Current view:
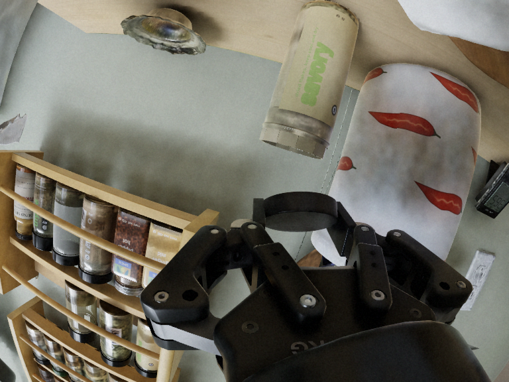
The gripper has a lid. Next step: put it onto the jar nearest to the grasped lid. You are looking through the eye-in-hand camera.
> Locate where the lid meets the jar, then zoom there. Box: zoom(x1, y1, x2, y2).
zoom(200, 80, 390, 270)
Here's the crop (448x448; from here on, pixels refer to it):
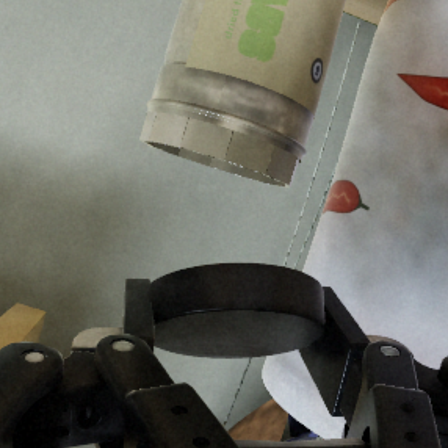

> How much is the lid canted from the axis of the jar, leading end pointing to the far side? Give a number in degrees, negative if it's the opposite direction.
29

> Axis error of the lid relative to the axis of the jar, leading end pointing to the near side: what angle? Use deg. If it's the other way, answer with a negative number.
-29

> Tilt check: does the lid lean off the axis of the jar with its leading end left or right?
Left

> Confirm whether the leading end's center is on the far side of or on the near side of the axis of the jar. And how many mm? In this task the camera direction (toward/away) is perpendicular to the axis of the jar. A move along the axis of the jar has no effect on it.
Can't tell exactly from this view: somewhere between 10 mm to the near side and 12 mm to the far side. I'd look again from closer, or from another side.

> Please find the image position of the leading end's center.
[233, 297]

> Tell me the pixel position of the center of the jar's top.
[215, 163]

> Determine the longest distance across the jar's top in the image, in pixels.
157

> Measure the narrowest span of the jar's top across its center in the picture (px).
11

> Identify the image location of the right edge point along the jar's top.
[291, 188]

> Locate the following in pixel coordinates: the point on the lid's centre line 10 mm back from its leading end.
[233, 331]

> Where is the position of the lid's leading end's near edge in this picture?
[232, 262]

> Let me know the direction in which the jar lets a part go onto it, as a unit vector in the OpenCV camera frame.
[0.29, -0.95, -0.13]

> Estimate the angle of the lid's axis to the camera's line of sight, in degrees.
71

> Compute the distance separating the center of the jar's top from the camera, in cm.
16.5 cm

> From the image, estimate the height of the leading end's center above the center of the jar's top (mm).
34

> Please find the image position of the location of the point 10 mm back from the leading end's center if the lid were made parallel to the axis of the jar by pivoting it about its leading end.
[221, 330]

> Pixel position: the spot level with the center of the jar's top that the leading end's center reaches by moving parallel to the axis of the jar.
[270, 181]
